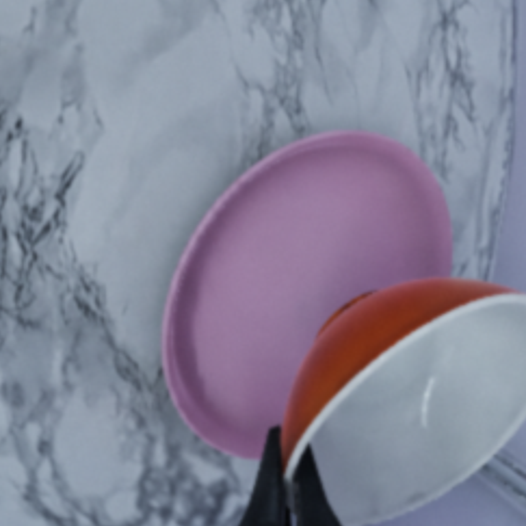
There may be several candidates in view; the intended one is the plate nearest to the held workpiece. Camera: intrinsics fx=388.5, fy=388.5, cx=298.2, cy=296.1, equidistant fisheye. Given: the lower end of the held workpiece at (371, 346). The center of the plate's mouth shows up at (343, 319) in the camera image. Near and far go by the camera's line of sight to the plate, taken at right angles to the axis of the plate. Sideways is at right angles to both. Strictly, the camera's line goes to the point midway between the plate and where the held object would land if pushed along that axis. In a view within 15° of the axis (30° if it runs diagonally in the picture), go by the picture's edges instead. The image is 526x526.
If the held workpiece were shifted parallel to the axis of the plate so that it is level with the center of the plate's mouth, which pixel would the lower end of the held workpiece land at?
(321, 312)
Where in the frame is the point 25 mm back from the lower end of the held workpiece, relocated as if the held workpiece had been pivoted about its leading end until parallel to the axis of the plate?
(411, 374)
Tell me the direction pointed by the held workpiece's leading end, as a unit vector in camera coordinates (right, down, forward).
[-0.33, -0.50, 0.80]
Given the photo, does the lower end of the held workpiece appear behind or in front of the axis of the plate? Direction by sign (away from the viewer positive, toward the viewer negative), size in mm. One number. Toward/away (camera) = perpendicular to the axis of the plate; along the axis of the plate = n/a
-18
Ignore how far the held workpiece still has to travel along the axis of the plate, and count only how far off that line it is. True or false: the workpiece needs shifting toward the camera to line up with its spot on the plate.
False
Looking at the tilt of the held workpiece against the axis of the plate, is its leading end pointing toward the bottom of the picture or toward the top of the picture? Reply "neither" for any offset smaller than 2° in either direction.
up
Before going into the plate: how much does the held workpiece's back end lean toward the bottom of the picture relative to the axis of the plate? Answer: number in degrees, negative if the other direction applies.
13
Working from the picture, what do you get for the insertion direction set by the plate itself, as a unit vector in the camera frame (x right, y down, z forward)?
[-0.56, -0.38, 0.74]
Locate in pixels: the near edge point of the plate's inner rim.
(207, 226)
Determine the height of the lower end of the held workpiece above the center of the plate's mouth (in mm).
37
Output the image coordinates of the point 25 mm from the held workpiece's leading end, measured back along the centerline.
(399, 382)
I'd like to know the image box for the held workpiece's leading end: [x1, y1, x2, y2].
[309, 288, 426, 395]
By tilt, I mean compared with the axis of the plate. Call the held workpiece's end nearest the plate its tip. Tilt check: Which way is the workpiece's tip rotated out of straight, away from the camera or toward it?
The tip is rotated 8° away from the camera.
